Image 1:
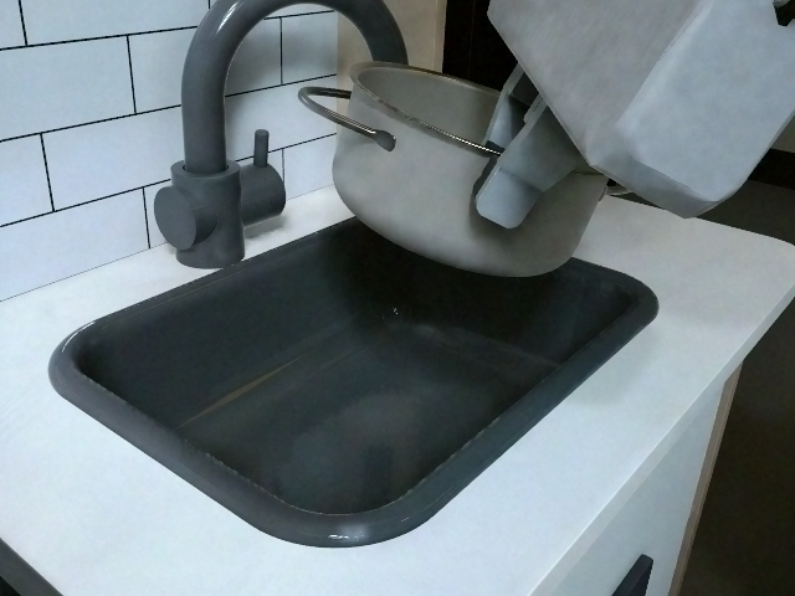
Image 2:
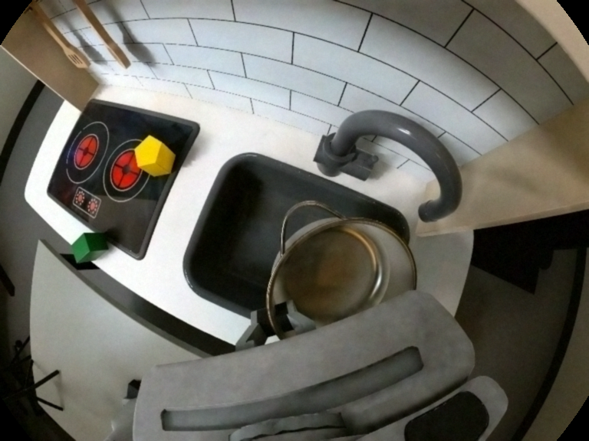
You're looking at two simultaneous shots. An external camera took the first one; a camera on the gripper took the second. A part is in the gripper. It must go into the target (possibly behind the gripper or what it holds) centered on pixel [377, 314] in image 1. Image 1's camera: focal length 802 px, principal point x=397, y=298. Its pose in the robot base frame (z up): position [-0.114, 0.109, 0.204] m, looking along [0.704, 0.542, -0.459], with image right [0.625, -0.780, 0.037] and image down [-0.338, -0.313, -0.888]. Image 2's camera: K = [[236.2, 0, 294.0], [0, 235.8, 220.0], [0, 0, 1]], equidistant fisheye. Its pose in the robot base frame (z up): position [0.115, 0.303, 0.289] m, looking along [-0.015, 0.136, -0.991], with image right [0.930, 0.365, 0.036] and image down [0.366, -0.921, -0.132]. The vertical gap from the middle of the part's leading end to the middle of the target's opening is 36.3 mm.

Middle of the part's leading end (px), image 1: x=446, y=225
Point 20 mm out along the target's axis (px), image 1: x=378, y=274
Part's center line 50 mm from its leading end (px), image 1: x=485, y=119
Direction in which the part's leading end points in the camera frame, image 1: [-0.30, 0.85, 0.43]
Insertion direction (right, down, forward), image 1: [-0.04, 0.89, 0.46]
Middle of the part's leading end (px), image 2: x=330, y=275
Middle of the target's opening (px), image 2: x=299, y=251
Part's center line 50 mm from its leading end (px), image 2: x=348, y=297
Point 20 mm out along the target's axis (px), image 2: x=301, y=251
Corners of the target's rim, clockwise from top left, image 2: x=236, y=149, x=410, y=219, x=363, y=349, x=181, y=280
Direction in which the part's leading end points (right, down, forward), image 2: [-0.13, -0.12, 0.98]
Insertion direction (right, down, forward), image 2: [-0.04, 0.13, 0.99]
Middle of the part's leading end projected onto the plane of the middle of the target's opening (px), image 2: x=324, y=272
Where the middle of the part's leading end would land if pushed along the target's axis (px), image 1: x=441, y=297

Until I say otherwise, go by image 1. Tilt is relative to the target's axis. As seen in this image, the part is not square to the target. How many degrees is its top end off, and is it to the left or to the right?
15 degrees, to the right

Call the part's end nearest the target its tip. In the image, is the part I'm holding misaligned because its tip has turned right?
No

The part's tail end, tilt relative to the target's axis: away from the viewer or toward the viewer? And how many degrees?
Away, 1 deg

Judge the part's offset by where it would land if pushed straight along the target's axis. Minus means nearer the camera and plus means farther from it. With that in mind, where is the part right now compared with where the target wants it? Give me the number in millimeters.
+20 mm
